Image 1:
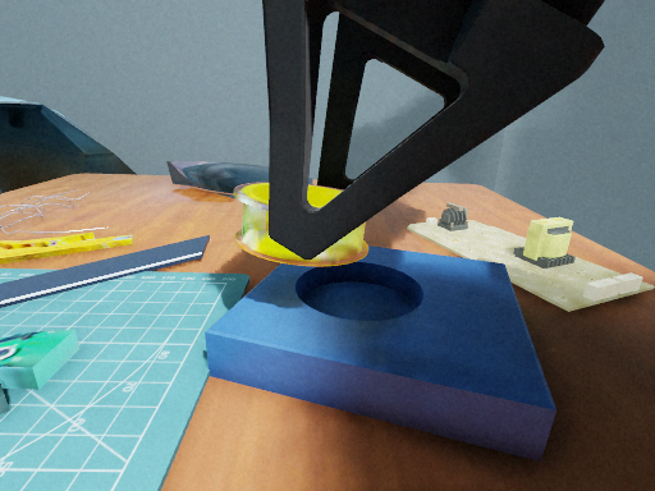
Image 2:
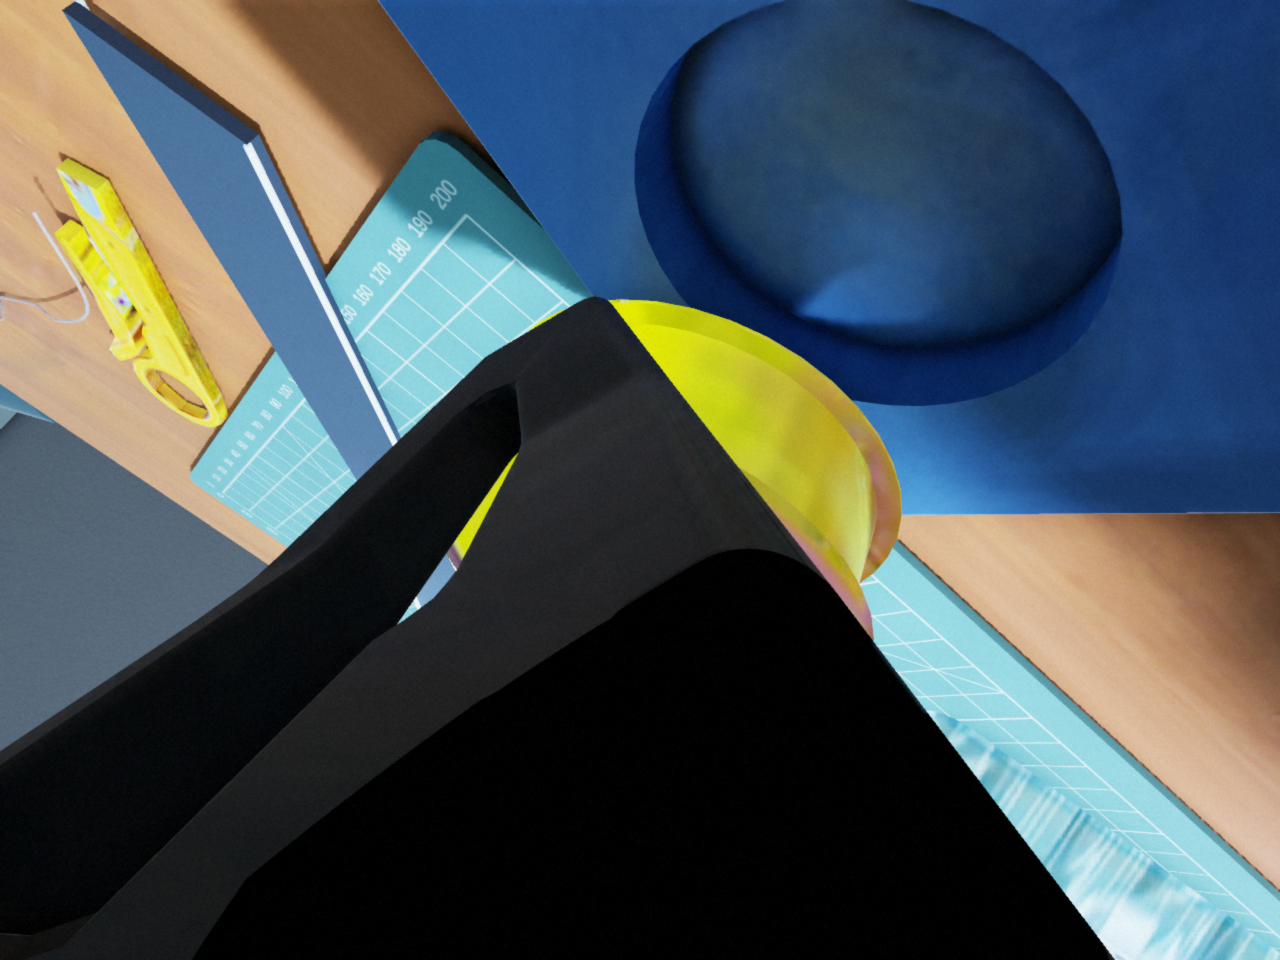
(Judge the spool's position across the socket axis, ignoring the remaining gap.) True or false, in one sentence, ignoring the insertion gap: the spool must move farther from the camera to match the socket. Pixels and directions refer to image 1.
True, it must move farther from the camera.
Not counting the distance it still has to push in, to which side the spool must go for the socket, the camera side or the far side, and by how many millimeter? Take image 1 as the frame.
To the far side, 6.4 mm.
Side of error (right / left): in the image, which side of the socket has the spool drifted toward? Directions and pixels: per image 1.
Left
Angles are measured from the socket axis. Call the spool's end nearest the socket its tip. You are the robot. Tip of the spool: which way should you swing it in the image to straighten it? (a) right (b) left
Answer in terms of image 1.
a
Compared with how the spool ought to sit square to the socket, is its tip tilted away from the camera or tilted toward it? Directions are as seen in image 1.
Toward it
